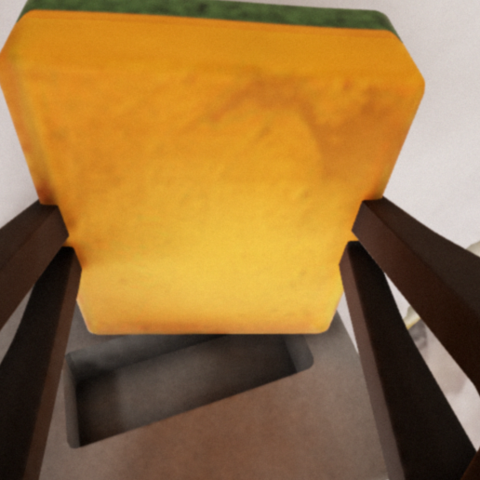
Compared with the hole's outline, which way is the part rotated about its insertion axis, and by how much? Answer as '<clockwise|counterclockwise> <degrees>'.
clockwise 15
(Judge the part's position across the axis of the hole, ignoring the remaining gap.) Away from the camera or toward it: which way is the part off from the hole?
away
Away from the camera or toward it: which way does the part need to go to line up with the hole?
toward
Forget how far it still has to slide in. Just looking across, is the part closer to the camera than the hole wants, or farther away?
farther away
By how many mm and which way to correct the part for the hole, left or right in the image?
6 mm left
